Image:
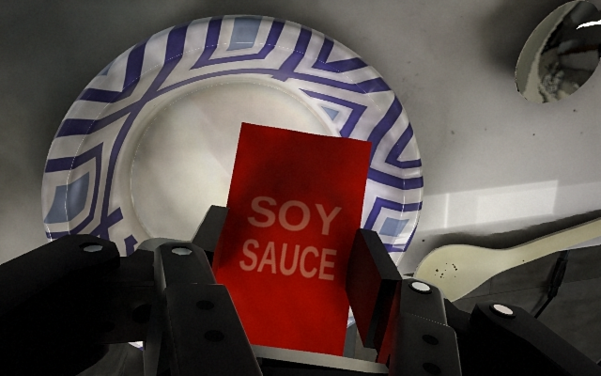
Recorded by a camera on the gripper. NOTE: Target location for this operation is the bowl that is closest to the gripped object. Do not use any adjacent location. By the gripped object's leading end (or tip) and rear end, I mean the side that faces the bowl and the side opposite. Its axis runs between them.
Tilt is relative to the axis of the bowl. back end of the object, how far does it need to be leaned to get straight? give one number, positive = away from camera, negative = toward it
+31.5°

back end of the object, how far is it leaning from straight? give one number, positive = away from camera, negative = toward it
-31.5°

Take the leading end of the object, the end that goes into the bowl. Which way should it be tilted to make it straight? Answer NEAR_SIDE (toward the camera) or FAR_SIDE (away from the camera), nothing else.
NEAR_SIDE

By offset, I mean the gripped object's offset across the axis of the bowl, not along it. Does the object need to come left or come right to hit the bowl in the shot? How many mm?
Left, 12 mm
